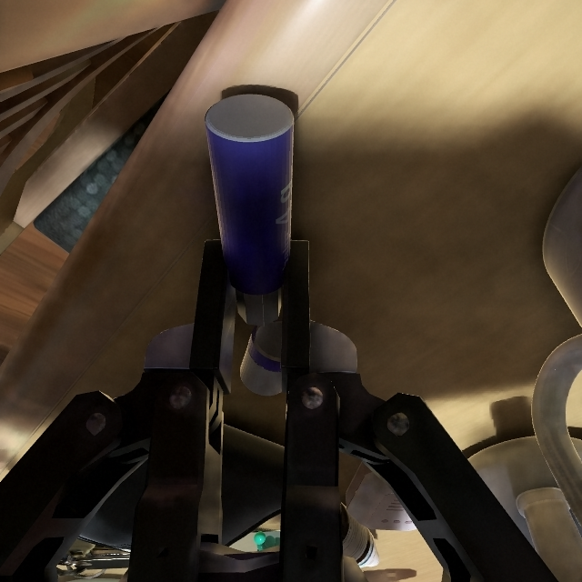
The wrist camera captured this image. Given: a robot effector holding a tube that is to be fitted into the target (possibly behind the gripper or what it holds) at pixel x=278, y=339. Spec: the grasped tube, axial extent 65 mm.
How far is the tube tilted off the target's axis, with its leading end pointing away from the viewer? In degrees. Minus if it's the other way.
11
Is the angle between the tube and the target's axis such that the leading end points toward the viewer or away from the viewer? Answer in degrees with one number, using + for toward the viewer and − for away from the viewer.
-11
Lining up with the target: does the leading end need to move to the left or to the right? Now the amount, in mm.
9 mm right
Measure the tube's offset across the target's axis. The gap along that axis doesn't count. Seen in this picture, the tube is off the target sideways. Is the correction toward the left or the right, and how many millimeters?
Toward the right, 9 mm
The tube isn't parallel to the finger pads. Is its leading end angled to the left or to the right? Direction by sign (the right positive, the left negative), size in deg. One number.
-2
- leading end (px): [259, 308]
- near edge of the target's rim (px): [272, 356]
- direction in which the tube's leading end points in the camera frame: [-0.03, 0.63, 0.77]
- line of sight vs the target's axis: 43°
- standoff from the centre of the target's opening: 10 mm
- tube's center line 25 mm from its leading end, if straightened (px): [280, 247]
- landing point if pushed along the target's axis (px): [252, 329]
